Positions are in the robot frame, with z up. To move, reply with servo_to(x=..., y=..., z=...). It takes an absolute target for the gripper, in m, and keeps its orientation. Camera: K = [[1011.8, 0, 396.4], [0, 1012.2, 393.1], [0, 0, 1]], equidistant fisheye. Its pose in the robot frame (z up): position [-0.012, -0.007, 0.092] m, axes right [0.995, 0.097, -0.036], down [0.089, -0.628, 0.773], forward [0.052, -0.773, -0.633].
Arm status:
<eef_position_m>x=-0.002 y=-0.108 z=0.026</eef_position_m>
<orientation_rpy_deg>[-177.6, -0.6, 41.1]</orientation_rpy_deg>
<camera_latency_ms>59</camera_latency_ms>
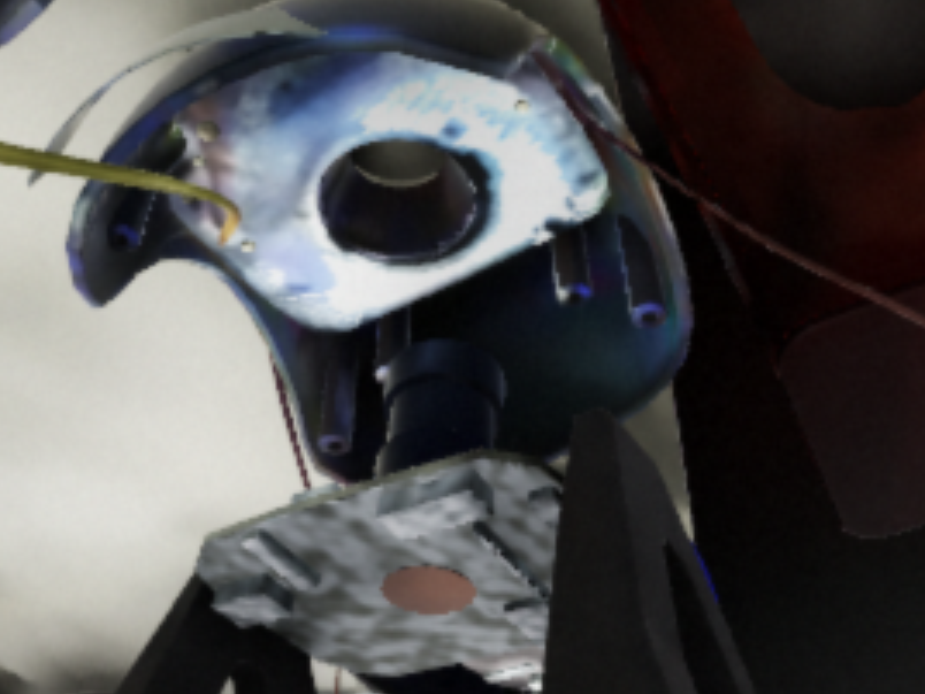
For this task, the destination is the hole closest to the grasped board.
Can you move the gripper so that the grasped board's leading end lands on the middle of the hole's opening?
servo_to(x=-0.011, y=-0.101, z=-0.001)

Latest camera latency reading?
59 ms

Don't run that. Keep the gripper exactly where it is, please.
servo_to(x=-0.002, y=-0.108, z=0.026)
